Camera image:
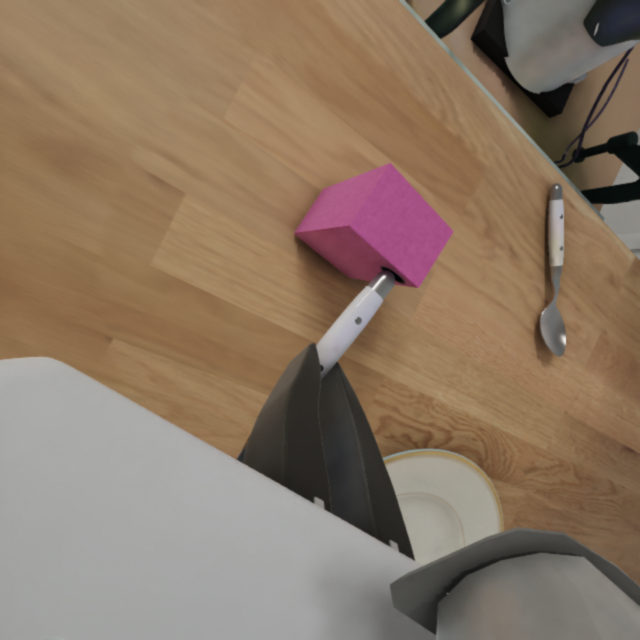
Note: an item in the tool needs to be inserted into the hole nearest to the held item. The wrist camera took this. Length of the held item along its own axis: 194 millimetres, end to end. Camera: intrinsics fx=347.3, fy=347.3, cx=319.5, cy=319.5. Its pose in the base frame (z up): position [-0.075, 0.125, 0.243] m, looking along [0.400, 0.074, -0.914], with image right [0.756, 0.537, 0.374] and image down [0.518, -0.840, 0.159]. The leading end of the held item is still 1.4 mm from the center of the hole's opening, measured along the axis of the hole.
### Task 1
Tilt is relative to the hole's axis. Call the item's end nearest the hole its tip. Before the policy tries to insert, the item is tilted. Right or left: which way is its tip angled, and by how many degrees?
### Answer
Right, 7 degrees
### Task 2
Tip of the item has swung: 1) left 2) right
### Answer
2
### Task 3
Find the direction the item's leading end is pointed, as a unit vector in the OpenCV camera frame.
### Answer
[0.63, -0.77, 0.10]
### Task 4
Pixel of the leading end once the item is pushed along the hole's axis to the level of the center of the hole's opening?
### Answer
[392, 270]
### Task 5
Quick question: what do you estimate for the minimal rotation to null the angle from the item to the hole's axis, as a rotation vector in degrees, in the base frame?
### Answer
[-2, 0, 7]
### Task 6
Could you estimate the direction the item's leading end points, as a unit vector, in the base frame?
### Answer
[0.12, 0.99, 0.03]
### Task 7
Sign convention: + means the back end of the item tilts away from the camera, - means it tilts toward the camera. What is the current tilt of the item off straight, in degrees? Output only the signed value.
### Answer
-2
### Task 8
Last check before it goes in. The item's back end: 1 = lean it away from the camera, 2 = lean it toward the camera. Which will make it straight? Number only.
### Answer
1
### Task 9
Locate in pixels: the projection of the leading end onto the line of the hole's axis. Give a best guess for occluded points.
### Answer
[391, 277]
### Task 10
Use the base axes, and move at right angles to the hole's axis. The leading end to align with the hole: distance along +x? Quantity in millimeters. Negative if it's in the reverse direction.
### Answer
4.7
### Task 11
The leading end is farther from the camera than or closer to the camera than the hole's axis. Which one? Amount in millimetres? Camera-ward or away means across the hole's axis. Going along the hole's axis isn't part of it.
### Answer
closer, 7.1 mm
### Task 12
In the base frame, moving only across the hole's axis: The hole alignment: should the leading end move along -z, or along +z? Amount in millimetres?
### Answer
-z, 5.5 mm
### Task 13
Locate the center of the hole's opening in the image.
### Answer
[392, 275]
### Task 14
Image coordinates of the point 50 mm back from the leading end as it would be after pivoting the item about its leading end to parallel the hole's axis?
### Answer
[343, 348]
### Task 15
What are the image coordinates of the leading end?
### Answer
[391, 272]
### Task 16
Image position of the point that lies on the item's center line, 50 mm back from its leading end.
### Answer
[335, 342]
